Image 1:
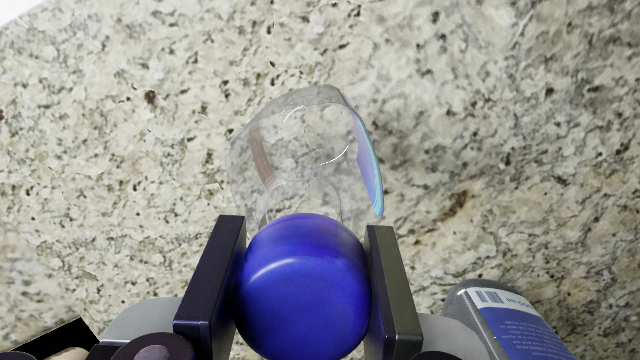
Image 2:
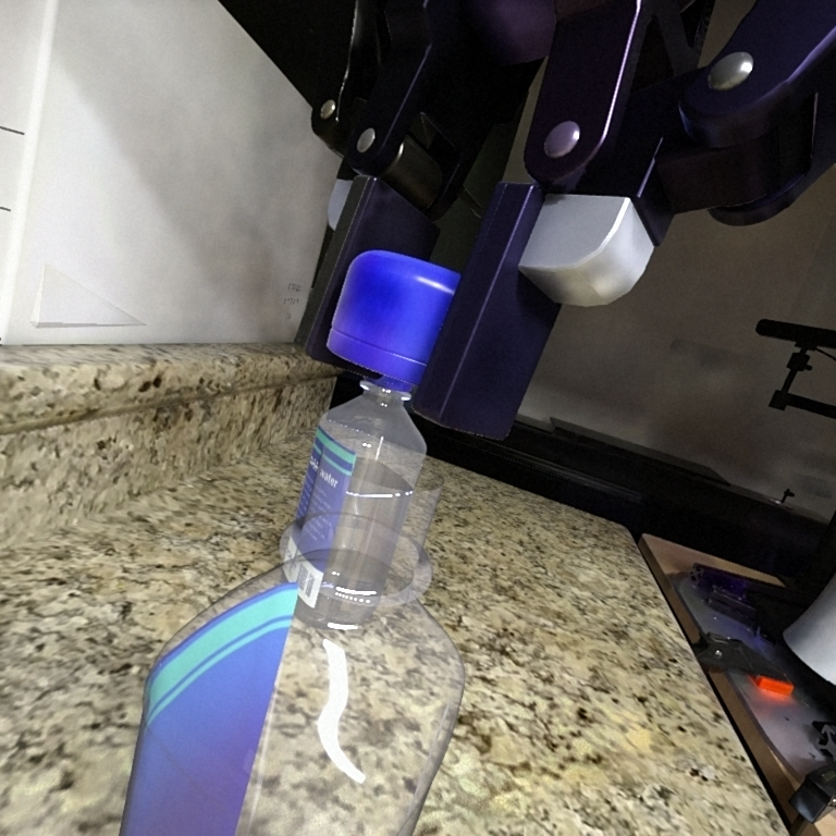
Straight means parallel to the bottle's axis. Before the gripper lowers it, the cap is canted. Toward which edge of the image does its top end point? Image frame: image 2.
Right

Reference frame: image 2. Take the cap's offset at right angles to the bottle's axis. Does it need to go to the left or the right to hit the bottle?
right

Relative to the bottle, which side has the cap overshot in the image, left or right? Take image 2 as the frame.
Left

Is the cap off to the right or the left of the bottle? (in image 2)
It's off to the left.

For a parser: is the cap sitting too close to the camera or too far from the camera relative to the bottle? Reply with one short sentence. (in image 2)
It is too far from the camera.

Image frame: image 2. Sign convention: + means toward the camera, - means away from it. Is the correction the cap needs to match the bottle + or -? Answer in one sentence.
The correction is +.

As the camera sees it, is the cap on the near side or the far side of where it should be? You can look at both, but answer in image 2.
the far side
